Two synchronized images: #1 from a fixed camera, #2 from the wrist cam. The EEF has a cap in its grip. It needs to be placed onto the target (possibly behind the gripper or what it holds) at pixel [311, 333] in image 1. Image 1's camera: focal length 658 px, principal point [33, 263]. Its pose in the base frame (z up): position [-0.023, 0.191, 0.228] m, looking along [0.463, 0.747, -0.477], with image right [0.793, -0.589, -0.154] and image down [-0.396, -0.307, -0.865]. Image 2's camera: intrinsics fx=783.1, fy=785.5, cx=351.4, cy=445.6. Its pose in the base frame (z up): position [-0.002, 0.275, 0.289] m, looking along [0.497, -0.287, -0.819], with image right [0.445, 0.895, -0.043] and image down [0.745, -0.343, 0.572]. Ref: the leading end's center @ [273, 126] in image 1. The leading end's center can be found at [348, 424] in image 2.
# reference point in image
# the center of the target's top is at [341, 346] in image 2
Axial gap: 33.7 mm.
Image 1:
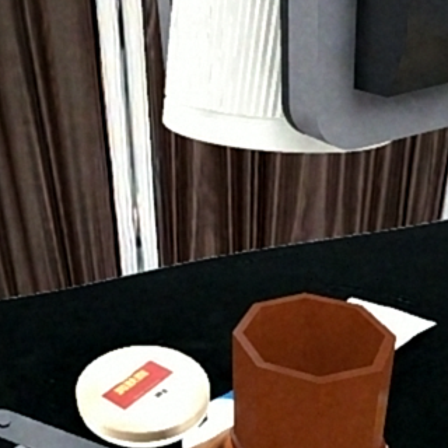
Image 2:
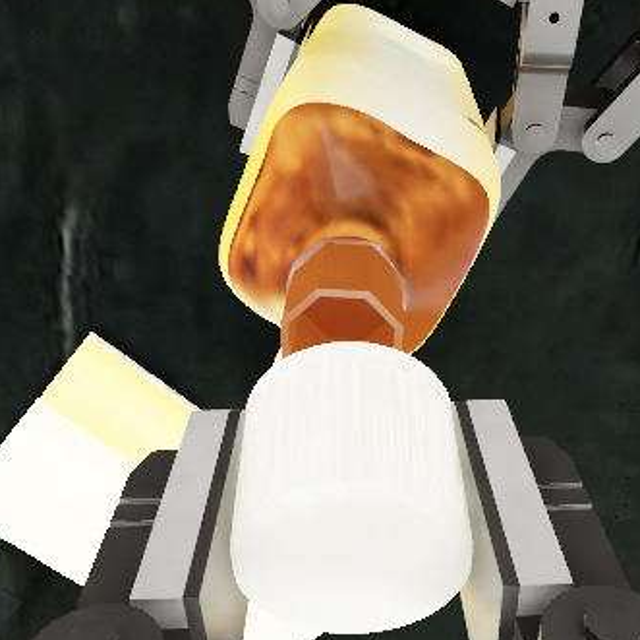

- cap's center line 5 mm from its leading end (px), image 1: [278, 87]
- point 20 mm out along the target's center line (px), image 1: [318, 217]
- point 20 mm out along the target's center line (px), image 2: [334, 405]
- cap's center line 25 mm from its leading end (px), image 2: [351, 569]
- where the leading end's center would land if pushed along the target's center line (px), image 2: [357, 318]
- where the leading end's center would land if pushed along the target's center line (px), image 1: [268, 331]
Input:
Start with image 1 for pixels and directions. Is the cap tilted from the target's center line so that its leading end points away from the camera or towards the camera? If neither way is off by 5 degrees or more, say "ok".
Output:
towards
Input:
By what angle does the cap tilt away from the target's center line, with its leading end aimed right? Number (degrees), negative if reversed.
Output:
-6.6
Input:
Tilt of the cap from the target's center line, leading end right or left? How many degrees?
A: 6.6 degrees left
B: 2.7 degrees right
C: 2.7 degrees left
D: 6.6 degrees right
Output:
A
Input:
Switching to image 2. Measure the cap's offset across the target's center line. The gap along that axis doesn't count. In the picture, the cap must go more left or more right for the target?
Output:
More left
